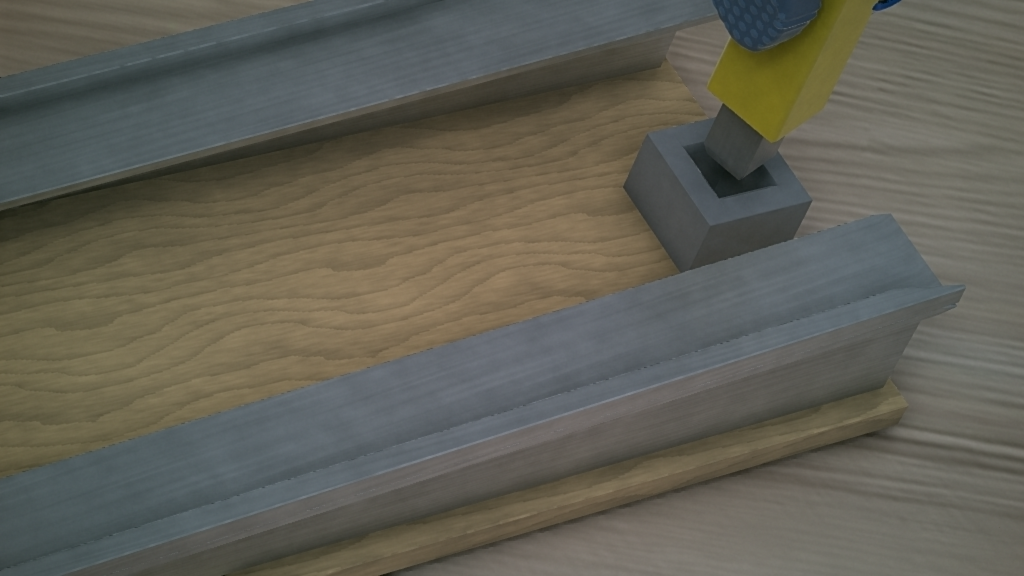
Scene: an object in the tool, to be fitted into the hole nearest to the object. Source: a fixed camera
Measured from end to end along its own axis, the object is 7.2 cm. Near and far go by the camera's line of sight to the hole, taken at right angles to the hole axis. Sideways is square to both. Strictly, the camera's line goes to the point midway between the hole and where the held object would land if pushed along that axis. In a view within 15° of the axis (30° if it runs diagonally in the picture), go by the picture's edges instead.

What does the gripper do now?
Turn the object 19.1° clockwise, as seen from its upper end. Then slide it straight in.

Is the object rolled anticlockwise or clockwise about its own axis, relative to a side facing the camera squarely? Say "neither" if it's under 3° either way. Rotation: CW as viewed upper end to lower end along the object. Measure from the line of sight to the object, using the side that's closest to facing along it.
clockwise

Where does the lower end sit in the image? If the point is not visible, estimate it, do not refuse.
(735, 157)

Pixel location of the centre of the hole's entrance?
(730, 166)

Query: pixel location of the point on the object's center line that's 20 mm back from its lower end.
(765, 95)

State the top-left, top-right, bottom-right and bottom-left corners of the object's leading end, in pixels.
(702, 152), (731, 132), (768, 163), (738, 183)

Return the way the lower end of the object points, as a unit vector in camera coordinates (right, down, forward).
[-0.28, 0.64, 0.71]

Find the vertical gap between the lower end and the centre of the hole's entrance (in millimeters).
2.8

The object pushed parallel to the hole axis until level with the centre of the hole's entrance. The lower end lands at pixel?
(731, 166)
